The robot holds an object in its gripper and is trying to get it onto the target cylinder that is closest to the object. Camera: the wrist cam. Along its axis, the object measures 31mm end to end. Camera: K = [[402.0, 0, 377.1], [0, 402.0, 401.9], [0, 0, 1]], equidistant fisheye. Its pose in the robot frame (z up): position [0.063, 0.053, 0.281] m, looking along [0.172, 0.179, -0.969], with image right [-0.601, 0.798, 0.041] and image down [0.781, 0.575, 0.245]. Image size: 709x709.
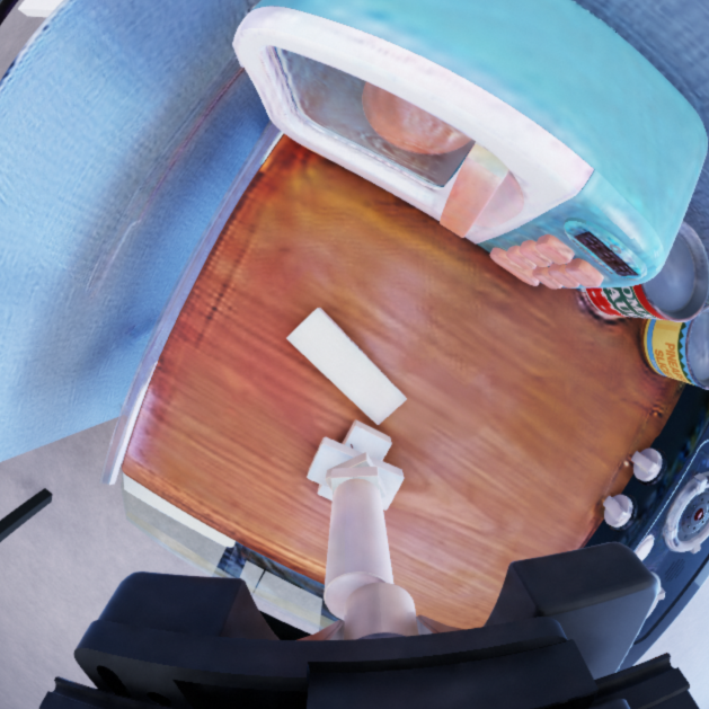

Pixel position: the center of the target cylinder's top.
x=359, y=599

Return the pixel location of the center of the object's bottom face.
x=379, y=608

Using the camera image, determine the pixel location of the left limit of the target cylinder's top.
x=323, y=600

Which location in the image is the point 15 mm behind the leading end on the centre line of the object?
x=380, y=631

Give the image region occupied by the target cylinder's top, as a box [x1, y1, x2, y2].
[324, 572, 395, 623]

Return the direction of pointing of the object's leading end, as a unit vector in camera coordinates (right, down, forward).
[-0.03, -0.18, 0.98]

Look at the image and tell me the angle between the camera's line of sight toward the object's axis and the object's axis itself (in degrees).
40°

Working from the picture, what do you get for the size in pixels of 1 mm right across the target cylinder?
2.4

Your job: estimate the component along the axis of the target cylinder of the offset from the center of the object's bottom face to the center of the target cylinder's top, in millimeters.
2 mm

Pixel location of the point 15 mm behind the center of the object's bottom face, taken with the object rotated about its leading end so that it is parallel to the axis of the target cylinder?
x=380, y=633

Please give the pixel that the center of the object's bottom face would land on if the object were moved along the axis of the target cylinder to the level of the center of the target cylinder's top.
x=379, y=605

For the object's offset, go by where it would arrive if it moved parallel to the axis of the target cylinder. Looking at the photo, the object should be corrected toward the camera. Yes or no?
Yes

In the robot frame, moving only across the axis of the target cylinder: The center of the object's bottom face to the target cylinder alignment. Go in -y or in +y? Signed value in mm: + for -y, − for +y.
9

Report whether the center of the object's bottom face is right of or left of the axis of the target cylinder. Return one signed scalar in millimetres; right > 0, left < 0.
8

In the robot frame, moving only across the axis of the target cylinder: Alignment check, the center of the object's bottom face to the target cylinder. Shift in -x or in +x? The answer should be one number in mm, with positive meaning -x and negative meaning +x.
-2

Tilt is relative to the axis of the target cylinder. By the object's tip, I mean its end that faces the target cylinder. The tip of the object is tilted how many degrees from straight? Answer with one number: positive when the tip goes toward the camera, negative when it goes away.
-4°

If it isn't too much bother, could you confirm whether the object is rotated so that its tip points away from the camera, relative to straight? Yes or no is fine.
Yes

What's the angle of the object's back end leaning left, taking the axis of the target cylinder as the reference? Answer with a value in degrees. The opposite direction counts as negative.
0

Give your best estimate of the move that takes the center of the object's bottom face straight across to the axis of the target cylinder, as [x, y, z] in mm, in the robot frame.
[2.1, -8.6, 0.0]

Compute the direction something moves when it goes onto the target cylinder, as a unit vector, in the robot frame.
[0.00, 0.00, -1.00]

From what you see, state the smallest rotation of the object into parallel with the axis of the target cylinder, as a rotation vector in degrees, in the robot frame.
[-3, 3, 0]

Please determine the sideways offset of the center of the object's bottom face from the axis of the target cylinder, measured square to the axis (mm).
9 mm
